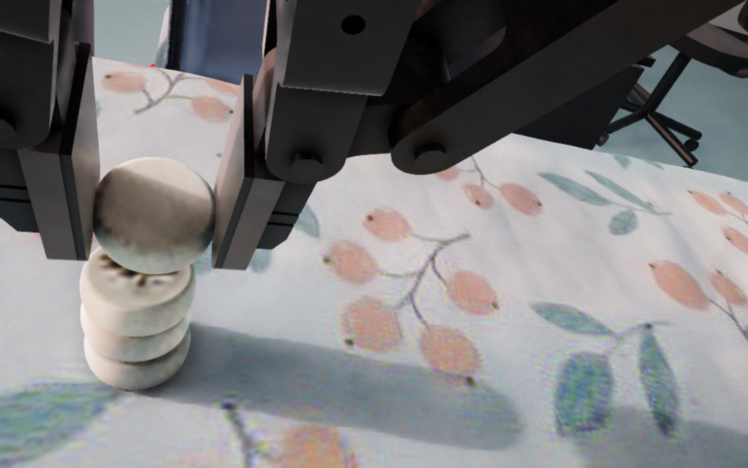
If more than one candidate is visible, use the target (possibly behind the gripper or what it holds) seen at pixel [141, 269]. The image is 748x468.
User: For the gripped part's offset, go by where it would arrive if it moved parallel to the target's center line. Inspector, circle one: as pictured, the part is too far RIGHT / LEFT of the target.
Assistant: Right
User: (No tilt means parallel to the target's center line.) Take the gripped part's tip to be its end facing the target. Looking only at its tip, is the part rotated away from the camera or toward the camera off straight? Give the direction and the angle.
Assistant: Away from the camera, 18.8°
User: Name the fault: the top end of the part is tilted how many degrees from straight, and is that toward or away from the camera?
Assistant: 18.8 degrees toward the camera
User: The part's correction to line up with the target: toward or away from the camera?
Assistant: Toward
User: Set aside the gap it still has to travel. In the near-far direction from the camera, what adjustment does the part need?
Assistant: Move it nearer the camera.
